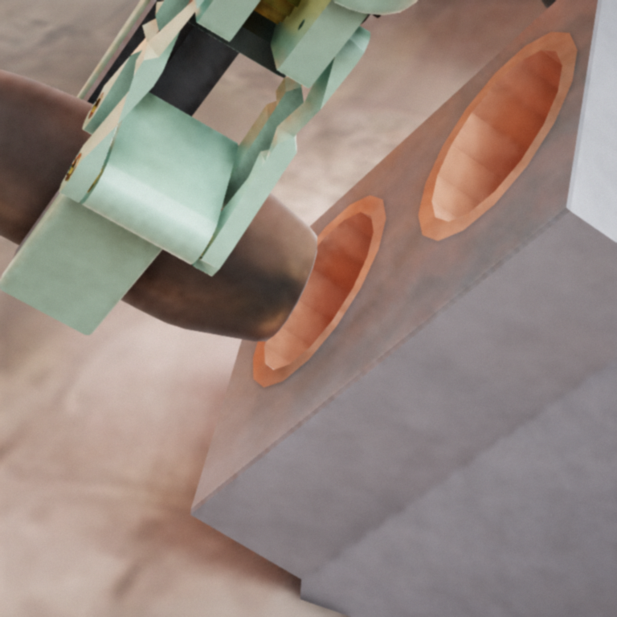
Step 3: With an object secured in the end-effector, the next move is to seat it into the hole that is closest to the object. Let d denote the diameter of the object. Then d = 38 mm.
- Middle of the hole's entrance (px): (317, 290)
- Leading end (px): (293, 289)
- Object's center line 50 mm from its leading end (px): (94, 193)
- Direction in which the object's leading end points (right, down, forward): [0.88, 0.43, 0.20]
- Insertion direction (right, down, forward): [0.80, 0.51, 0.30]
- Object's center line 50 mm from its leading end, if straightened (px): (109, 172)
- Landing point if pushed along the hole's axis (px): (314, 303)
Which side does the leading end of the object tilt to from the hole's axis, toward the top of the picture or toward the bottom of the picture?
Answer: Up
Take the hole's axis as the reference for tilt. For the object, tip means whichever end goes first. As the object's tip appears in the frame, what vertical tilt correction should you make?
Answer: Tip tilted down
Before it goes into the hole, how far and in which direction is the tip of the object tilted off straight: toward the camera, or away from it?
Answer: 6° toward the camera
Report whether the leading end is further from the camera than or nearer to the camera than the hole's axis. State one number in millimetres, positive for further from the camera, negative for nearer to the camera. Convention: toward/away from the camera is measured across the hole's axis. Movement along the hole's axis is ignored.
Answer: -3.5
